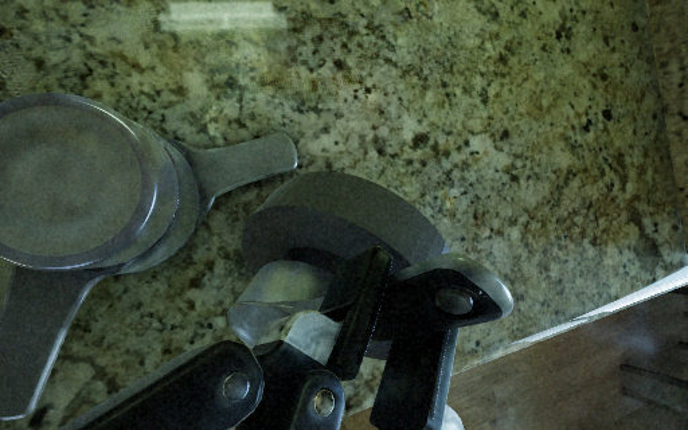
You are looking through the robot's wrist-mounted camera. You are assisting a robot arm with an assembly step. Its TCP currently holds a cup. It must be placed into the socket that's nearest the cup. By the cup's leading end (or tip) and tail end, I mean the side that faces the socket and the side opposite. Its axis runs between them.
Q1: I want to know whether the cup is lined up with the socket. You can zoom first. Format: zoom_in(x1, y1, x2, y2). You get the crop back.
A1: zoom_in(200, 160, 430, 390)
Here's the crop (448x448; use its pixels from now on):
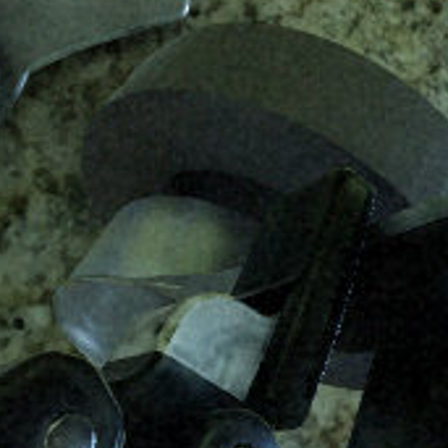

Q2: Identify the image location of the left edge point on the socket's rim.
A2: [152, 194]

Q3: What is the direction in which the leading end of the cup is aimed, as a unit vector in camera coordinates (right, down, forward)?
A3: [0.32, -0.67, 0.67]

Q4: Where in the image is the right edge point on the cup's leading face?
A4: [312, 311]

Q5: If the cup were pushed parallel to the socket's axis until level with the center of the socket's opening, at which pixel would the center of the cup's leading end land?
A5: [227, 244]

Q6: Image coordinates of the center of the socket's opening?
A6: [256, 261]

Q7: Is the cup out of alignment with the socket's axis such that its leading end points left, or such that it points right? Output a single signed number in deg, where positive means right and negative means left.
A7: -7

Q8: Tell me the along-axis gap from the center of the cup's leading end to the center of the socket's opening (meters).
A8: 0.0063

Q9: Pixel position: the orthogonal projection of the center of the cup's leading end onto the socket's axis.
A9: [245, 281]

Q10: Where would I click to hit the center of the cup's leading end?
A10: [215, 263]
